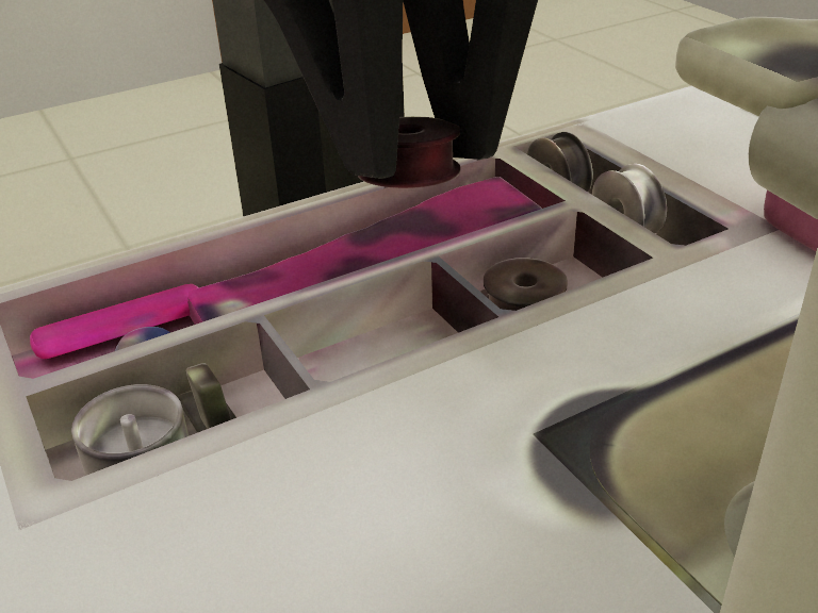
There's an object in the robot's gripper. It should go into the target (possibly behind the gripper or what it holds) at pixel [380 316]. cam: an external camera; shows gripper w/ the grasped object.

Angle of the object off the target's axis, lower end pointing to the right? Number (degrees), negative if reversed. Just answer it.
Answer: -1
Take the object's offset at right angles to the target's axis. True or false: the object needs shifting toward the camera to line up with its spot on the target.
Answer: False
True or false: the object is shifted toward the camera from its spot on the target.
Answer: True
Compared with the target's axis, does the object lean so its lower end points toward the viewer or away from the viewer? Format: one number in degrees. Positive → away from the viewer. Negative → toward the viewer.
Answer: -10
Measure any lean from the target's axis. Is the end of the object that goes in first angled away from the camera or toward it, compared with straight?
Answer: toward
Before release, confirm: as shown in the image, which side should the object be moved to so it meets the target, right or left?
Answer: Left
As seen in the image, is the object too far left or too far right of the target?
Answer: Too far right
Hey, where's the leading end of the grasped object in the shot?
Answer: (408, 171)
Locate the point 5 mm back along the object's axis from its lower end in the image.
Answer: (407, 147)
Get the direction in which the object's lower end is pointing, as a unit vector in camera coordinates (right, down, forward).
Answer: [0.03, 0.90, 0.43]
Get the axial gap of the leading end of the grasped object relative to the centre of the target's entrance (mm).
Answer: 36.1 mm
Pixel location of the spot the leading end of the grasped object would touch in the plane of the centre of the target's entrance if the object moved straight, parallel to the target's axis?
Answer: (414, 318)
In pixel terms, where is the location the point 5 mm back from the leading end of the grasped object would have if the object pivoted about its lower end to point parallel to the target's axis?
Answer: (407, 148)
